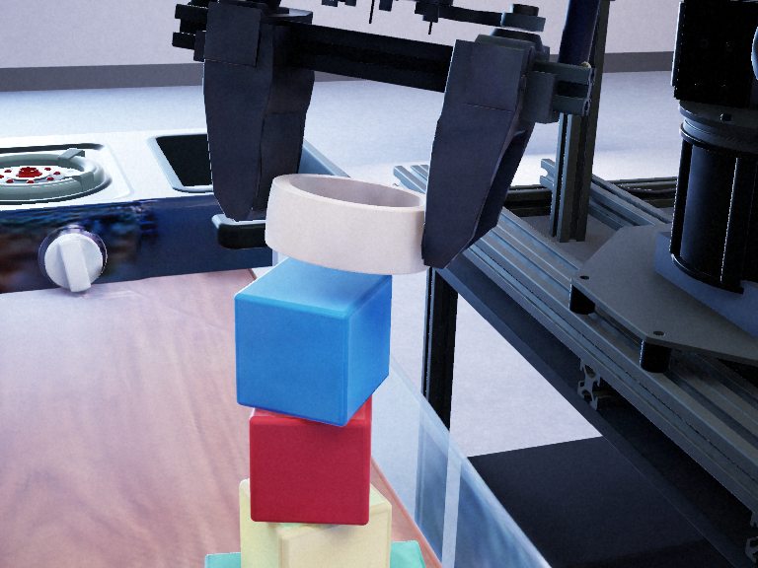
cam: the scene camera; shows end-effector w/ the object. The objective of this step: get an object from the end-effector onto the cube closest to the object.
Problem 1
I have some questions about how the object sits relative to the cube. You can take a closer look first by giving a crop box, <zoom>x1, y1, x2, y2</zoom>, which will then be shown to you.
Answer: <zoom>150, 20, 560, 430</zoom>
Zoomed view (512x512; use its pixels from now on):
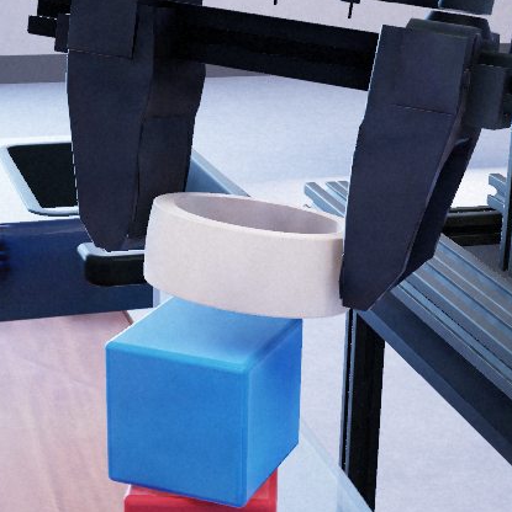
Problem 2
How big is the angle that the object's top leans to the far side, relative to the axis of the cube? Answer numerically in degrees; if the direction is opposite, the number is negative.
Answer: 7
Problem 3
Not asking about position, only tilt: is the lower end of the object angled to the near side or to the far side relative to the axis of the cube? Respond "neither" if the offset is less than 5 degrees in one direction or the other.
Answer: Near side
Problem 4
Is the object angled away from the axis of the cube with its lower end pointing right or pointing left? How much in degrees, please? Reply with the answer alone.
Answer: 7 degrees left
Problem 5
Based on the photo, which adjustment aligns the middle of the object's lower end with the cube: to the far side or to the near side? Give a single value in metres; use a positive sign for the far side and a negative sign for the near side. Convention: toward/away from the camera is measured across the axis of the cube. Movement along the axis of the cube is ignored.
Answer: -0.0024
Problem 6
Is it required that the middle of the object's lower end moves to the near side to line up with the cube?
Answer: Yes
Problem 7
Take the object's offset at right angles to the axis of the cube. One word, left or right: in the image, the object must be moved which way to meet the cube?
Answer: left
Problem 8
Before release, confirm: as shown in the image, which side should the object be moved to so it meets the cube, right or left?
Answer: Left
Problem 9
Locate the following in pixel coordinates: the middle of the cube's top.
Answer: [207, 326]
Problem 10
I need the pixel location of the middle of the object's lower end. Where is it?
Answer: [247, 290]
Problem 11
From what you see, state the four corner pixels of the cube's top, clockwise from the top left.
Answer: [101, 341], [173, 292], [306, 313], [246, 367]
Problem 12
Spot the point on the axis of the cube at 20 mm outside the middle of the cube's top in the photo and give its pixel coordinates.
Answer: [208, 226]
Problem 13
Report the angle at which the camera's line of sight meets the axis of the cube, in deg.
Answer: 69
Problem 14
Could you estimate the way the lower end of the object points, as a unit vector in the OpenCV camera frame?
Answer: [-0.15, 0.96, 0.23]
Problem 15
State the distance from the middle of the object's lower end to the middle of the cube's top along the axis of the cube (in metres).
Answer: 0.0067
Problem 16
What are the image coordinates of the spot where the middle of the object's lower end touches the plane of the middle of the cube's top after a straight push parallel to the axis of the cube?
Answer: [247, 323]
